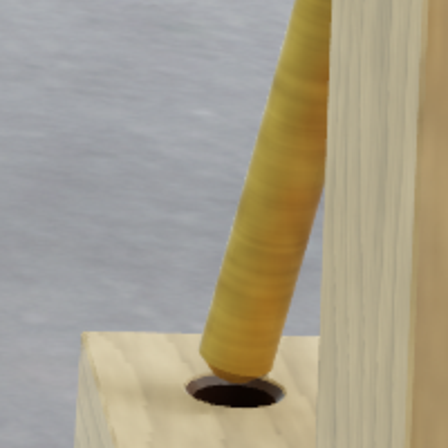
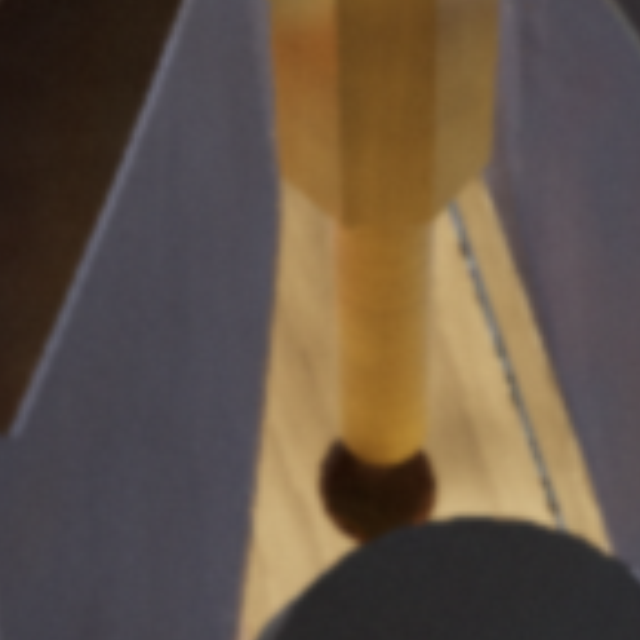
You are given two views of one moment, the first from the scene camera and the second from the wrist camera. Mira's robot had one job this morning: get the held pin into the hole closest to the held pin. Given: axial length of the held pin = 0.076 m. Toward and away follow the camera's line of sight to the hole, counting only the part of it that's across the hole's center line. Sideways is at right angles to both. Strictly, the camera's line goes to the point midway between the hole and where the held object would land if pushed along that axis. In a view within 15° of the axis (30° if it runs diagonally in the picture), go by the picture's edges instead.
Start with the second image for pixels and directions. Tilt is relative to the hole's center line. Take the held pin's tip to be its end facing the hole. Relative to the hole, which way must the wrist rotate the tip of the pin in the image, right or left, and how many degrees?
Left, 11 degrees

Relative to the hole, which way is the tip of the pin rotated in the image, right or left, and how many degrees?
Right, 11 degrees

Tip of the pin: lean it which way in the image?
Left

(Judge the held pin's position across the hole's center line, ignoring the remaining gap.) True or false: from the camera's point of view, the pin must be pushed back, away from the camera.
False

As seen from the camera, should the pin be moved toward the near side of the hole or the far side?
near

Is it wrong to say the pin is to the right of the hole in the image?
Yes
